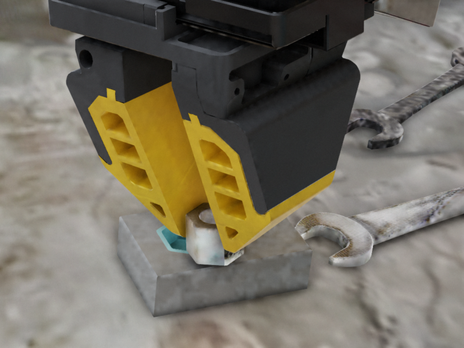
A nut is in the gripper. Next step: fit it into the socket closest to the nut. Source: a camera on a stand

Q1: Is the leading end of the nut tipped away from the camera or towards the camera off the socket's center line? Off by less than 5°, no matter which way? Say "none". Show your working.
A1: If it were straight, the nut would be seen about 55° from end-on
It's seen about 58° from end-on
Its back end leans 58 - 55 = 3° away from the camera, so its leading end points towards the camera
Answer: none
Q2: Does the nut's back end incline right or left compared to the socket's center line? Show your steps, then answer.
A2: Leading end at [215, 251]
10 mm back along its center line: [214, 225]
If it were straight, that would be at [217, 226]
The difference has a component of 2.9 px left
At about 2.99 px/mm, that's 2.9 / 2.99 = 1.0 mm
Its back end leans asin(1.0 / 10) = 6° that way, so its leading end points right
Answer: left
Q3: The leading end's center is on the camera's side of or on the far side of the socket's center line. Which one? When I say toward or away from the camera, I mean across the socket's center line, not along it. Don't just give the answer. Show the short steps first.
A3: Leading end at [215, 251], socket at [191, 235]
Gap along the axis ≈ 2.9 mm
Pushed straight in, it lands at [214, 258]
Its miss has a component of 19.9 px towards the camera
Scale that way ≈ 1.69 px/mm
Offset = 19.9 / 1.69 = 11.8 mm
Answer: camera's side
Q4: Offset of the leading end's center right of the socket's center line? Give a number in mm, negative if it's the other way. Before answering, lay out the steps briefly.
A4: Leading end at [215, 251], socket at [191, 235]
Gap along the axis ≈ 2.9 mm
Pushed straight in, it lands at [214, 258]
Its miss has a component of 25.2 px right
Scale that way ≈ 2.92 px/mm
Offset = 25.2 / 2.92 = 8.6 mm
Answer: +8.6
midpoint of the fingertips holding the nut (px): [217, 236]
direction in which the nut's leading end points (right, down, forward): [0.00, 0.87, 0.49]
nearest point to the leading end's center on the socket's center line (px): [191, 228]
